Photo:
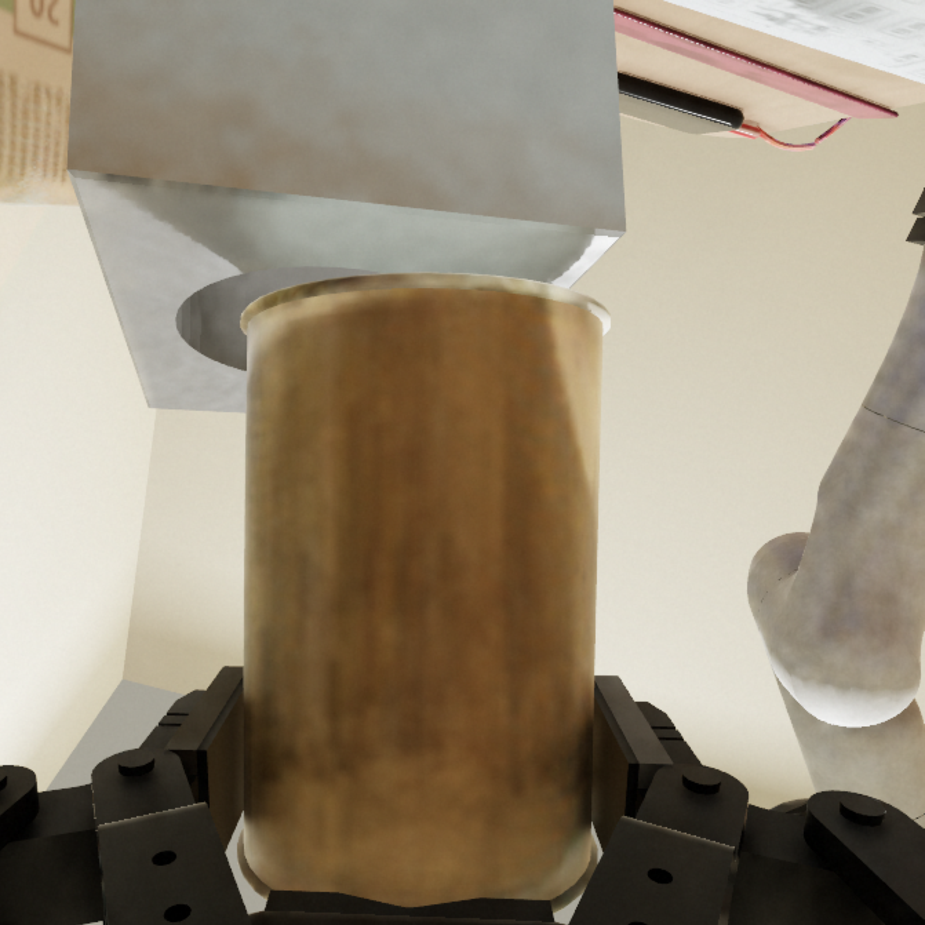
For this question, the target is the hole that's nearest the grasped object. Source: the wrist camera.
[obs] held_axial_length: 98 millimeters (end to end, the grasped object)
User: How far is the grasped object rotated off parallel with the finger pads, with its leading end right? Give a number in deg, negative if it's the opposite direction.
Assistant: -1
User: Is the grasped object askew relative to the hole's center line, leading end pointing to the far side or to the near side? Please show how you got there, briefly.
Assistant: If it were straight, the grasped object would be seen about 67° from end-on
It's seen about 77° from end-on
Its tail end leans 77 - 67 = 10° to the far side, so its leading end points to the near side
Answer: Near side
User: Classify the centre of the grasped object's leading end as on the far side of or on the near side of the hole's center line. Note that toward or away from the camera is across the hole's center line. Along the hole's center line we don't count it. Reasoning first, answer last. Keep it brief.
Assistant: Leading end at (424, 323), hole at (326, 334)
Gap along the axis ≈ 12.0 mm
Pushed straight in, it lands at (423, 261)
Its miss has a component of 72.7 px to the near side
Scale that way ≈ 2.08 px/mm
Offset = 72.7 / 2.08 = 35.0 mm
Answer: Near side
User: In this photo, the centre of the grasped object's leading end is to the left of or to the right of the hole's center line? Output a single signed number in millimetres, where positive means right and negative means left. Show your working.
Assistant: Leading end at (424, 323), hole at (326, 334)
Gap along the axis ≈ 12.0 mm
Pushed straight in, it lands at (423, 261)
Its miss has a component of 96.0 px right
Scale that way ≈ 4.79 px/mm
Offset = 96.0 / 4.79 = 20.0 mm
Answer: 20.0
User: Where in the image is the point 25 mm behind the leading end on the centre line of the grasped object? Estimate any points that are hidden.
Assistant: (423, 459)
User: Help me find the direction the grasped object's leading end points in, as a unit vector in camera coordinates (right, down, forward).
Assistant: [0.00, -1.00, -0.04]
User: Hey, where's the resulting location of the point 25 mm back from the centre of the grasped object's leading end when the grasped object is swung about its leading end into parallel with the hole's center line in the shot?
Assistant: (426, 455)
